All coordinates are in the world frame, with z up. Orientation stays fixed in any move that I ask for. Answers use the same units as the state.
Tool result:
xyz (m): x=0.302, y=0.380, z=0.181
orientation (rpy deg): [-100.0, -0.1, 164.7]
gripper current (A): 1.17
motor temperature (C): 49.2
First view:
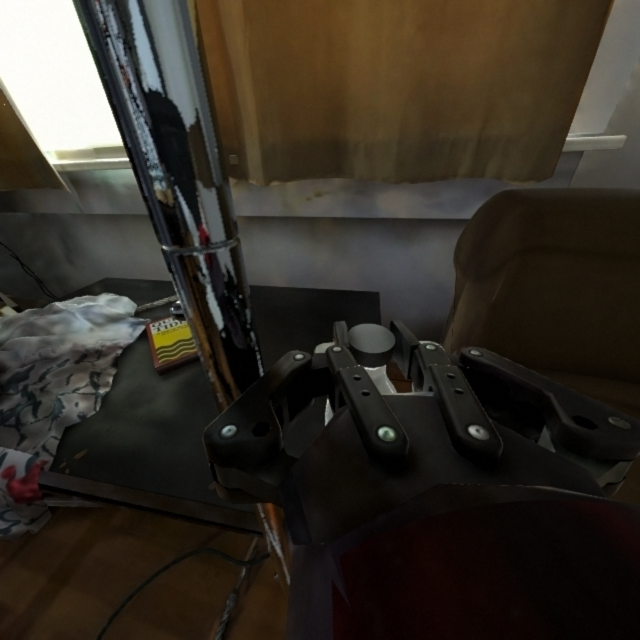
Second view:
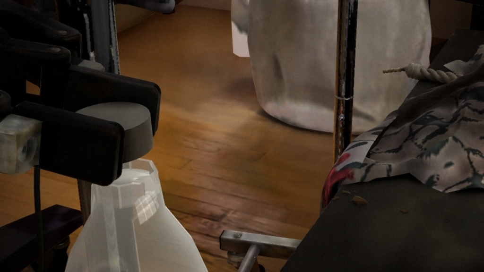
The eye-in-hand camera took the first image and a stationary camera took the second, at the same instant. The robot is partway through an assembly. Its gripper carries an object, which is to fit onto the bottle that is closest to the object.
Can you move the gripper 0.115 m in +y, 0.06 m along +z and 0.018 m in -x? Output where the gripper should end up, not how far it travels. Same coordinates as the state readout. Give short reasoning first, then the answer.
Now at x=0.302, y=0.380, z=0.181
Move by x=-0.018, y=0.115, z=0.060
x: 0.302 - 0.018 = 0.284
y: 0.380 + 0.115 = 0.495
z: 0.181 + 0.060 = 0.241
Final answer: x=0.284, y=0.495, z=0.241

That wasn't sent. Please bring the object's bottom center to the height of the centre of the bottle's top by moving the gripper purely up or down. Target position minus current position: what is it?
x=0.000, y=0.000, z=-0.009
